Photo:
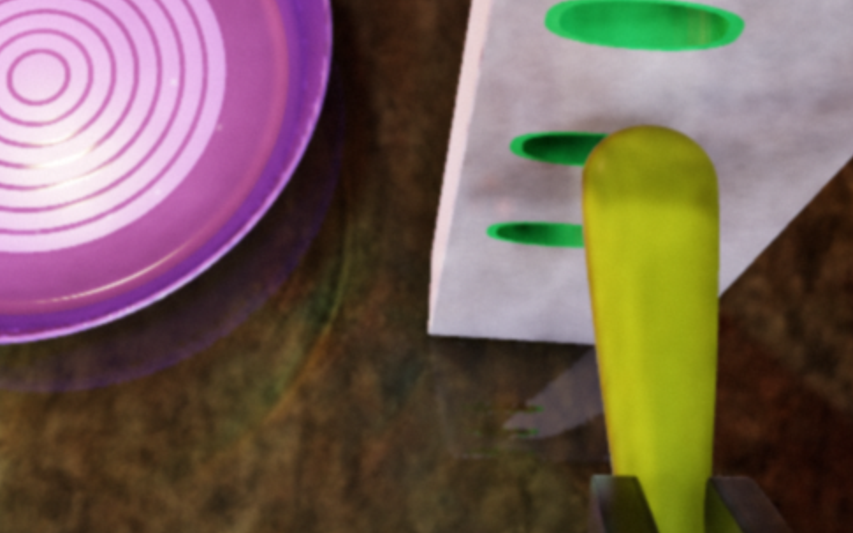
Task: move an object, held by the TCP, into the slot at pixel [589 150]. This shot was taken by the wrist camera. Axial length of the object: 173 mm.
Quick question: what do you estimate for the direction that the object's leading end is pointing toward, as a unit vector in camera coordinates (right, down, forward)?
[-0.01, -0.99, 0.14]

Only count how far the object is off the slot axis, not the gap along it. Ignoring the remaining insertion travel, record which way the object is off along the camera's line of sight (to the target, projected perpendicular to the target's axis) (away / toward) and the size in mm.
Toward, 16 mm

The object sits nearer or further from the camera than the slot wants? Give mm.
Nearer, 16 mm.

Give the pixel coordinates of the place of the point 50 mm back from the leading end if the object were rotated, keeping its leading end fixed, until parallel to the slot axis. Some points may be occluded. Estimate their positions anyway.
(648, 414)

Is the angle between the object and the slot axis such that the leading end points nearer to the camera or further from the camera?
Nearer

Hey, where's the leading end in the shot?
(646, 126)

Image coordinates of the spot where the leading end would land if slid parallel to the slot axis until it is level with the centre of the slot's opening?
(646, 104)

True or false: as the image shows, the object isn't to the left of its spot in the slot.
True

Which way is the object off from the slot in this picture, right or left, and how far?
Right, 10 mm
